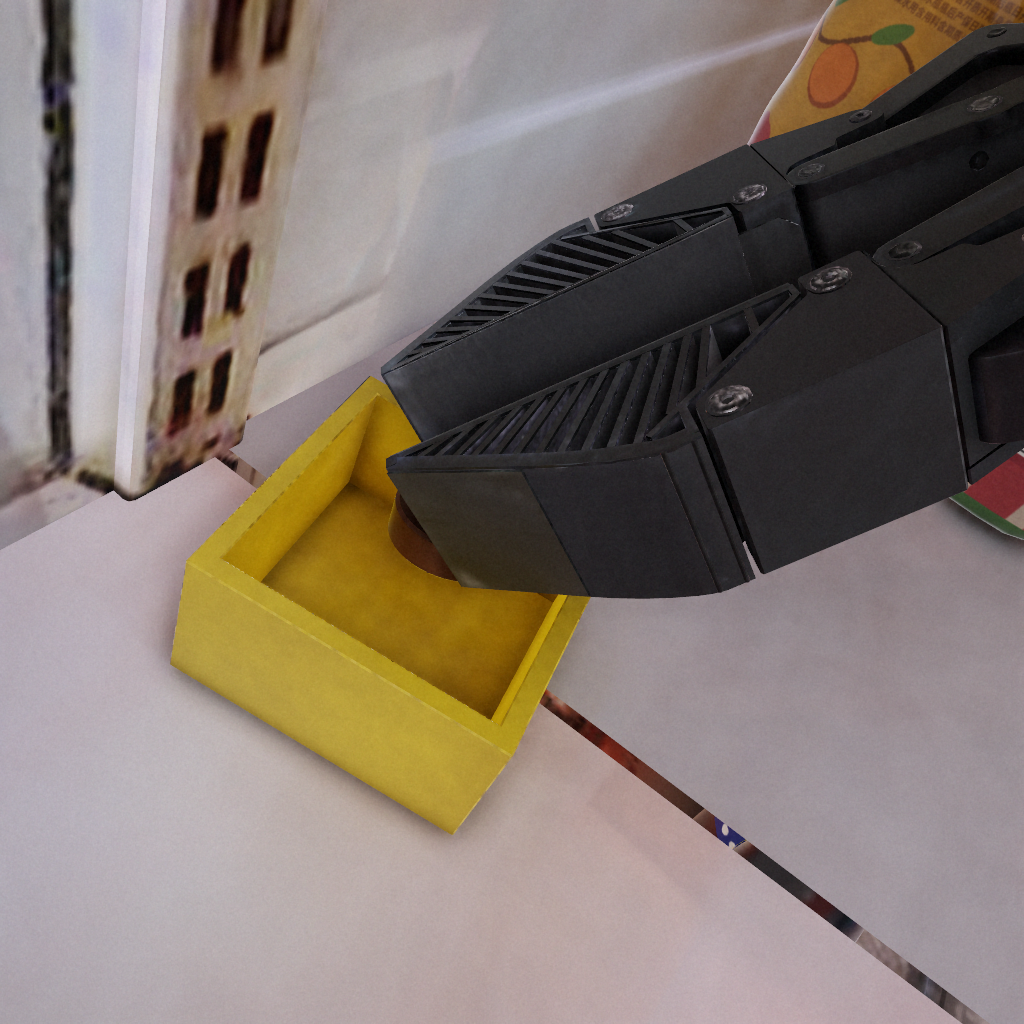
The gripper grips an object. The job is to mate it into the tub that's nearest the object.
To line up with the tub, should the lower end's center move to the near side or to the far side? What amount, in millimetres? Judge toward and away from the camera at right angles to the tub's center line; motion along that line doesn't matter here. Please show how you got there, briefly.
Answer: Lower end at (452, 540), tub at (432, 540)
Gap along the axis ≈ 4.4 mm
Pushed straight in, it lands at (444, 555)
Its miss has a component of 8.3 px to the near side
Scale that way ≈ 4.22 px/mm
Offset = 8.3 / 4.22 = 2.0 mm
=> 2.0 mm to the far side
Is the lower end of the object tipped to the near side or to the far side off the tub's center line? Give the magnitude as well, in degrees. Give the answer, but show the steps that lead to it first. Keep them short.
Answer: Lower end at (452, 540)
10 mm back along its center line: (466, 495)
If it were straight, that would be at (469, 504)
The difference has a component of 8.4 px to the far side
At about 4.24 px/mm, that's 8.4 / 4.24 = 2.0 mm
Its upper end leans asin(2.0 / 10) = 12° that way, so its lower end points to the near side
=> 12 deg to the near side
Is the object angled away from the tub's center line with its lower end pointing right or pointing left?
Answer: right
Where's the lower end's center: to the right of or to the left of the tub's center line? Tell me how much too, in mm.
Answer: 3.2 mm right
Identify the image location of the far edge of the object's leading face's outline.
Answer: (468, 507)
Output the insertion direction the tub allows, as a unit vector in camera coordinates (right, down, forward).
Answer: [-0.34, 0.63, 0.70]
